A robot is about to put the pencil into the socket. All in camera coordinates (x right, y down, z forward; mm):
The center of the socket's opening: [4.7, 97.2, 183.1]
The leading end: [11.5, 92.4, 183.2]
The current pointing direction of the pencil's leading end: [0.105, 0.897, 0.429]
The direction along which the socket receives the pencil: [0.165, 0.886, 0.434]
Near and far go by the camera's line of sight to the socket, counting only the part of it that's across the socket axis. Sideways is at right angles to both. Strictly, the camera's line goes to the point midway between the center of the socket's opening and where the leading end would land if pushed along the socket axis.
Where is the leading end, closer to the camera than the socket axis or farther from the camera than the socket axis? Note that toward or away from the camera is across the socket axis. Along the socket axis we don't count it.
Farther

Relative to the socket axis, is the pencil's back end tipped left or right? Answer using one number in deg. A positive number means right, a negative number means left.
+4

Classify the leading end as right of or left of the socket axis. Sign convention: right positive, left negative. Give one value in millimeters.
+8
